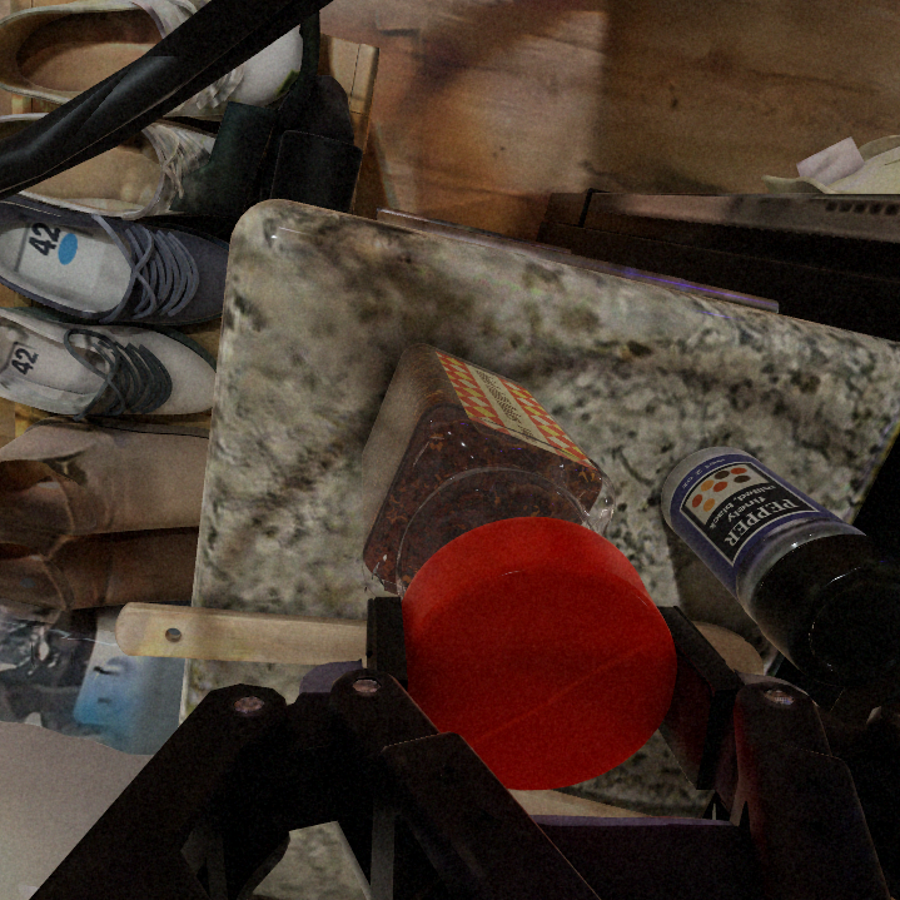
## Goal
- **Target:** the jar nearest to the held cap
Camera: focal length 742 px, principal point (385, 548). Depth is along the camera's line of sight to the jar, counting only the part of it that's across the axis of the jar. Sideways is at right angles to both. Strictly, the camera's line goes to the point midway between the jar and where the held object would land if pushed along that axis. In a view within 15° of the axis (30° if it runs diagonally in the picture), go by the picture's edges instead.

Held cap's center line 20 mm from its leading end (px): (535, 683)
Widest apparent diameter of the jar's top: 217 px
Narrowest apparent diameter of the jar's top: 184 px
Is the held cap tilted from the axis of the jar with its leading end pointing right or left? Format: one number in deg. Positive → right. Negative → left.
1.9
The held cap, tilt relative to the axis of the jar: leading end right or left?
Right
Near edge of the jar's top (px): (478, 509)
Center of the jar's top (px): (511, 603)
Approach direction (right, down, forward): [-0.02, -0.43, 0.90]
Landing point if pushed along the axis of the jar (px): (513, 611)
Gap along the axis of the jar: 8.4 mm
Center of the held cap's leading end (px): (520, 630)
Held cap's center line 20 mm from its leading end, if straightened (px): (539, 683)
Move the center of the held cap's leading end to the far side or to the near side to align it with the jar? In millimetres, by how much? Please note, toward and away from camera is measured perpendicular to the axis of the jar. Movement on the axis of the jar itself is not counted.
Near side, 2.3 mm
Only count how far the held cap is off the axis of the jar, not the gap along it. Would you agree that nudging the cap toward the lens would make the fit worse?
No
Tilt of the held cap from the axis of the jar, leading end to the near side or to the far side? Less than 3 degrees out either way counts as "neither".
neither
